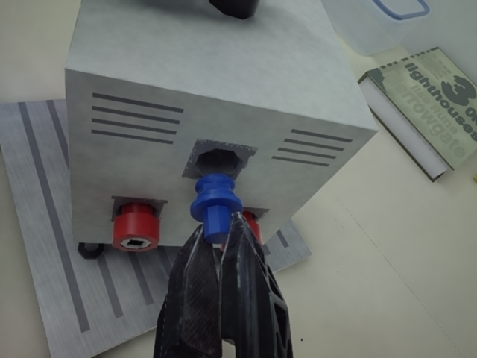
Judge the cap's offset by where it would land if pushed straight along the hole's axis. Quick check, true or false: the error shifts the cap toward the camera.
False
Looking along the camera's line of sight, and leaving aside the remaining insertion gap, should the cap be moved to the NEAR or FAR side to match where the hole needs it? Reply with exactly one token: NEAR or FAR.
NEAR
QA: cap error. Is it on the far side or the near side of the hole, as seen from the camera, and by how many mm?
Far side, 9 mm
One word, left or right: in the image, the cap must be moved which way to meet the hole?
right
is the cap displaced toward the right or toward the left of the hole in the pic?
toward the left
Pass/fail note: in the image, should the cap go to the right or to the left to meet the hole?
To the right
